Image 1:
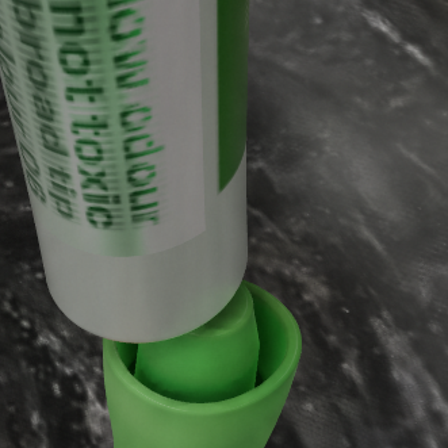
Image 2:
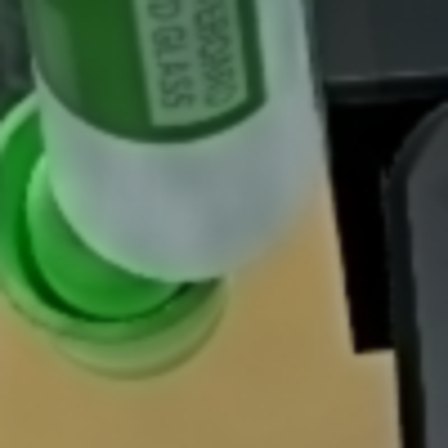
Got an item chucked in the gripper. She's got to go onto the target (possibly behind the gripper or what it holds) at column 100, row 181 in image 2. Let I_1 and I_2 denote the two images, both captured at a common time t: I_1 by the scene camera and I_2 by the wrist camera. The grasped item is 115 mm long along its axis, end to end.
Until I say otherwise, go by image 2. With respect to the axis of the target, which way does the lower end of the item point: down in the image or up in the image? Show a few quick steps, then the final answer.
Lower end at x=183, y=154
10 mm back along its center line: x=173, y=80
If it were straight, that would be at x=176, y=114
The difference has a component of 35.4 px up in the image
At about 15.62 px/mm, that's 35.4 / 15.62 = 2.3 mm
Its tail end leans asin(2.3 / 10) = 13° that way, so its lower end points down in the image
So: Down

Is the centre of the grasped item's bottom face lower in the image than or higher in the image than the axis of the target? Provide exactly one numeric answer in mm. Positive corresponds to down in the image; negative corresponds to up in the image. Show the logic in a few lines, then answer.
Lower end at x=183, y=154, target at x=100, y=181
Gap along the axis ≈ 3.5 mm
Pushed straight on, it lands at x=186, y=167
Its miss has a component of 12.2 px up in the image
Scale that way ≈ 15.02 px/mm
Offset = 12.2 / 15.02 = 0.8 mm
So: -0.8

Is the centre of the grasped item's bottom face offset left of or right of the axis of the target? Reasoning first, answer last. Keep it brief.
Lower end at x=183, y=154, target at x=100, y=181
Gap along the axis ≈ 3.5 mm
Pushed straight on, it lands at x=186, y=167
Its miss has a component of 86.0 px right
Scale that way ≈ 14.7 px/mm
Offset = 86.0 / 14.7 = 5.9 mm
So: Right

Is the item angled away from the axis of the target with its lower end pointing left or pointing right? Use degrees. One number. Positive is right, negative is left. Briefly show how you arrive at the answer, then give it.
Lower end at x=183, y=154
10 mm back along its center line: x=173, y=80
If it were straight, that would be at x=176, y=114
The difference has a component of 1.8 px left
At about 15.51 px/mm, that's 1.8 / 15.51 = 0.1 mm
Its tail end leans asin(0.1 / 10) = 1° that way, so its lower end points right
So: 1

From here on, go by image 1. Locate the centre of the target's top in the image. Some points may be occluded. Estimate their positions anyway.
x=203, y=300

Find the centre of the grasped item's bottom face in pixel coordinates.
x=143, y=262

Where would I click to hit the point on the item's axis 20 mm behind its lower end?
x=128, y=131

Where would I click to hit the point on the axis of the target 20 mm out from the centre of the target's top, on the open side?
x=223, y=135

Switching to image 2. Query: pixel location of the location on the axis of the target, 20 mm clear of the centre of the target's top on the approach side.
x=78, y=103

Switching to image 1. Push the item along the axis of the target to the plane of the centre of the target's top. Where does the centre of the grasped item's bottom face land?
x=141, y=287
